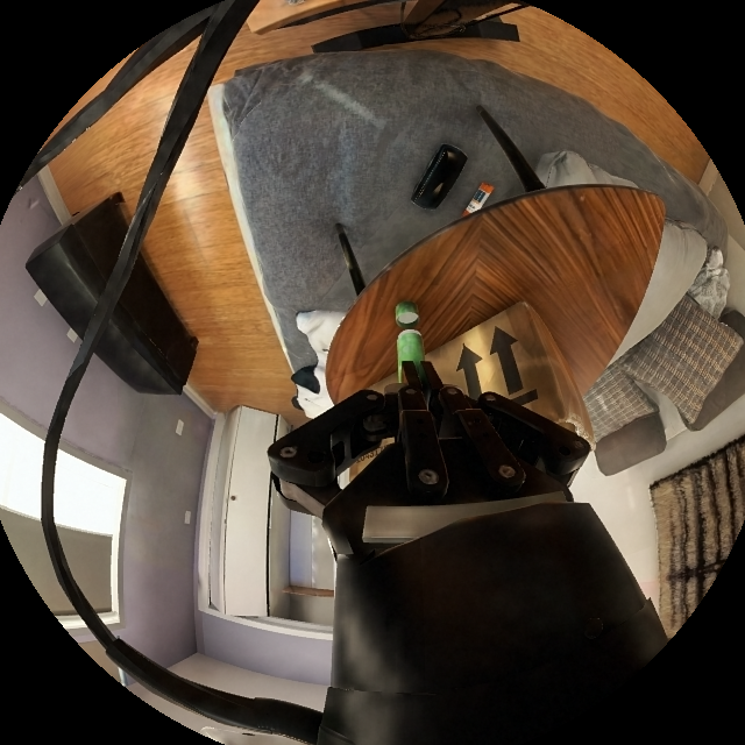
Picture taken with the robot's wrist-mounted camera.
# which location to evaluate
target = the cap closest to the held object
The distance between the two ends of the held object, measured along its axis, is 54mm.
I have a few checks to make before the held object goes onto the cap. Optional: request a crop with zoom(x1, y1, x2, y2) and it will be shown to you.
zoom(340, 260, 460, 380)
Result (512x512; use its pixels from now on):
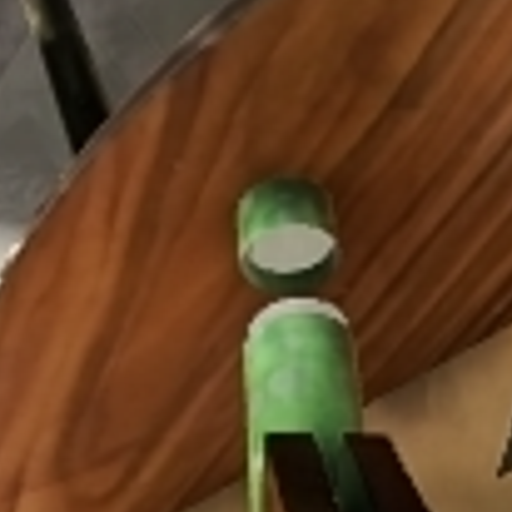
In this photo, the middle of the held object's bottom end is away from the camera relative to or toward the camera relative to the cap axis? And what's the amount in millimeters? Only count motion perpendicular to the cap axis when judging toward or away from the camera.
Toward, 7.5 mm
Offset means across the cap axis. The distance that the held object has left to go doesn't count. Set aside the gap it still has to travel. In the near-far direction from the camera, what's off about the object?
It's too near the camera.
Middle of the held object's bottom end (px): (297, 325)
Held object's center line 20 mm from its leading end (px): (307, 425)
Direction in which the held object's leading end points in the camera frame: [0.00, -0.85, 0.53]
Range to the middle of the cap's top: 21.9 cm
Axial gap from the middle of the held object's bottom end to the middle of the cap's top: 26.5 mm
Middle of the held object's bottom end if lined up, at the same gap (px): (301, 353)
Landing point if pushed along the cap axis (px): (284, 213)
